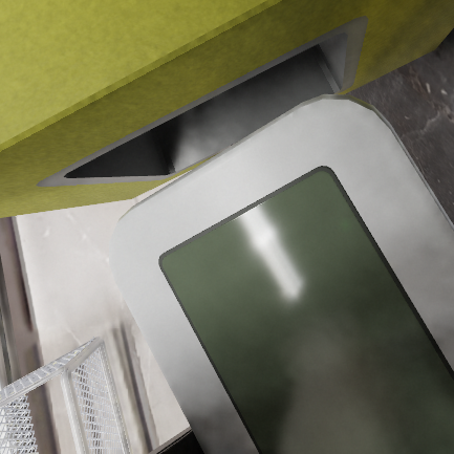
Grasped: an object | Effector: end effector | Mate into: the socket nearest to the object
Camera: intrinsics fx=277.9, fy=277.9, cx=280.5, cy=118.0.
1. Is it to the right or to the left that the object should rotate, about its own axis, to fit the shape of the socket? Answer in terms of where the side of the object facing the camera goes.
right
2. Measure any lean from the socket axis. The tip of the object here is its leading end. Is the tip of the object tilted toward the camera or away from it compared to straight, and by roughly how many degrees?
Toward the camera, 9°
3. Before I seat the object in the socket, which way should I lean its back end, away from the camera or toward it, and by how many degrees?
Toward the camera, by 9 degrees.
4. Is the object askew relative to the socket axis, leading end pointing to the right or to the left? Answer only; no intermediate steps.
left
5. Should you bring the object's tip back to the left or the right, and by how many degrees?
The right, 7°
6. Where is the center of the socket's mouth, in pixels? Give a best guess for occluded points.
(231, 124)
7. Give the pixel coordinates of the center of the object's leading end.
(240, 146)
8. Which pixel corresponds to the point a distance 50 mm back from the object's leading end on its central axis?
(327, 297)
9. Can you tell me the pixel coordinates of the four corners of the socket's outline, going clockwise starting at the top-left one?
(55, 178), (348, 27), (342, 89), (169, 175)
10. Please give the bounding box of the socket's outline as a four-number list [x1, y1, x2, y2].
[55, 27, 348, 178]
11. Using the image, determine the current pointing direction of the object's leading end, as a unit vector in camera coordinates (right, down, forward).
[-0.51, -0.86, 0.07]
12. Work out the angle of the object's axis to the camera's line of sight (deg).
87 degrees
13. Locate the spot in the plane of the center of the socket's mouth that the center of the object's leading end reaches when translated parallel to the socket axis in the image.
(231, 124)
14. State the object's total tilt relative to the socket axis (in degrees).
11 degrees
